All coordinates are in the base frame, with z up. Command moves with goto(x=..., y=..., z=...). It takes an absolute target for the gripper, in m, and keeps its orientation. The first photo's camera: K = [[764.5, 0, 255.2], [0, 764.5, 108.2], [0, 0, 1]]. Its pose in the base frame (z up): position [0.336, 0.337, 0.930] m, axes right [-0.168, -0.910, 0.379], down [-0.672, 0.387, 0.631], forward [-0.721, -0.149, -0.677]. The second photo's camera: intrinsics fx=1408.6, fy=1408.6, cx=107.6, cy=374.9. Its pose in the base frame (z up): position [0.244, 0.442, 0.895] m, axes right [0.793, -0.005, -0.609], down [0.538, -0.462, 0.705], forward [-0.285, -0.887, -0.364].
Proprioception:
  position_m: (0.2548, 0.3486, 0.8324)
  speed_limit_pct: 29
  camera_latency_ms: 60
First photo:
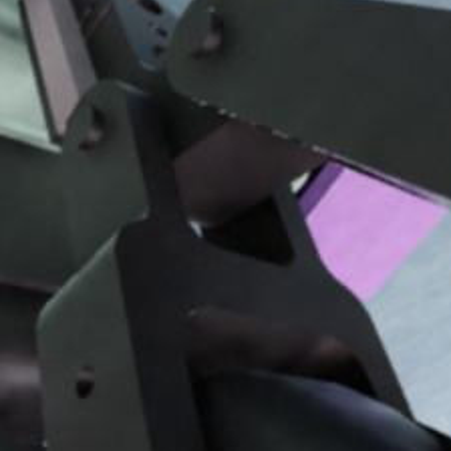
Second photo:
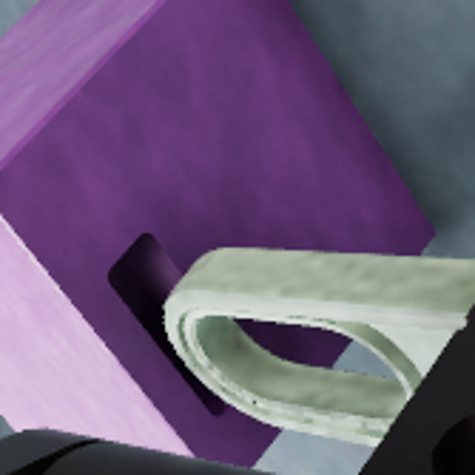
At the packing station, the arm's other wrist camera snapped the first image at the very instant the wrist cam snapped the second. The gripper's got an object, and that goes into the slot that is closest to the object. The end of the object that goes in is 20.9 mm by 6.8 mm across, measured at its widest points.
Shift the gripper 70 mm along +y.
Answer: goto(x=0.2548, y=0.4186, z=0.8324)
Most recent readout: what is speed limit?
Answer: 29%
